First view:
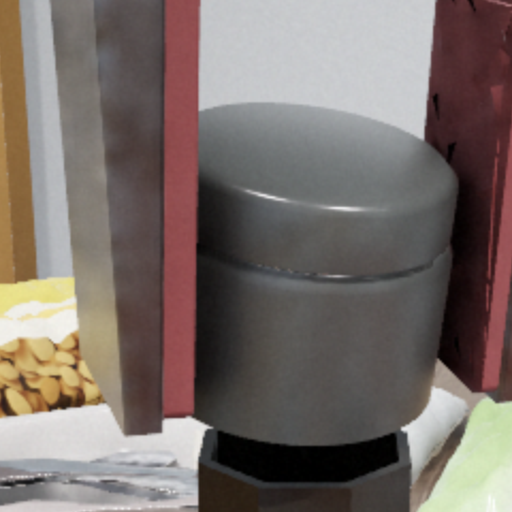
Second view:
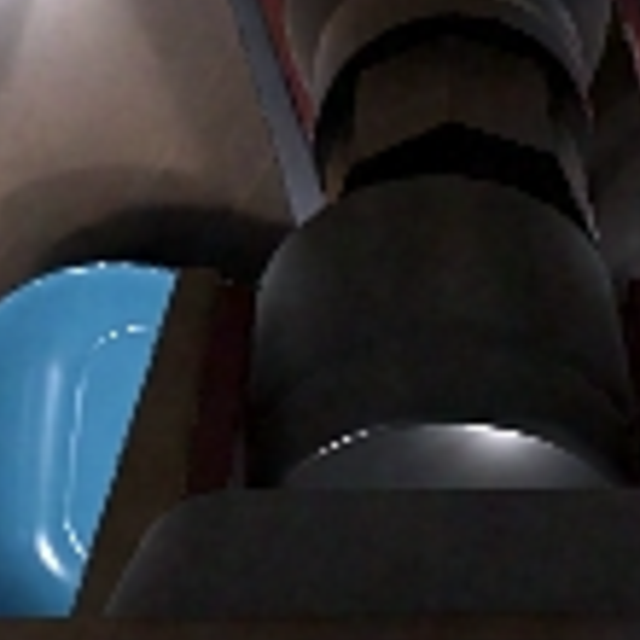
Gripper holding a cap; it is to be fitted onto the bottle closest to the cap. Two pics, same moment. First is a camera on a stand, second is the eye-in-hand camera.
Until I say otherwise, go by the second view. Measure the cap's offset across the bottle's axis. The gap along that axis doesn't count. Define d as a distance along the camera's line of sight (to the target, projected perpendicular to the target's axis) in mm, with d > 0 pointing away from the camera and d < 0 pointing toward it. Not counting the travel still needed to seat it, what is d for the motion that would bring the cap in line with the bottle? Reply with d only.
-1.9
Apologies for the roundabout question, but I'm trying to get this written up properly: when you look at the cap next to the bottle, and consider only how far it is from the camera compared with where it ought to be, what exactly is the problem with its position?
It's too far from the camera
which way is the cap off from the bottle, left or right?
left
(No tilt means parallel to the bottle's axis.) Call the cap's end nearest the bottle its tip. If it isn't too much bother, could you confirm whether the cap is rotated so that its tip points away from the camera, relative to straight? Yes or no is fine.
No
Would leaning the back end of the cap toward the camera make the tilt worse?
No
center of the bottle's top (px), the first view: (307, 445)
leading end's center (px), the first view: (294, 373)
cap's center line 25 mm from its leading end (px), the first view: (314, 165)
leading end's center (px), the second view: (434, 323)
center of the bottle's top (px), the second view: (456, 250)
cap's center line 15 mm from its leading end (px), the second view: (440, 445)
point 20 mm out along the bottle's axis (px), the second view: (462, 362)
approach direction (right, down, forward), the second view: [0.04, -0.47, 0.88]
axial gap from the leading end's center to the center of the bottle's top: 10.0 mm
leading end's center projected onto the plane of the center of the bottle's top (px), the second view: (433, 270)
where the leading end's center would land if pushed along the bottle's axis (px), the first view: (294, 454)
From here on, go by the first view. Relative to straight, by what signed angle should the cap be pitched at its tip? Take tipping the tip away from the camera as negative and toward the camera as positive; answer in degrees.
+10°
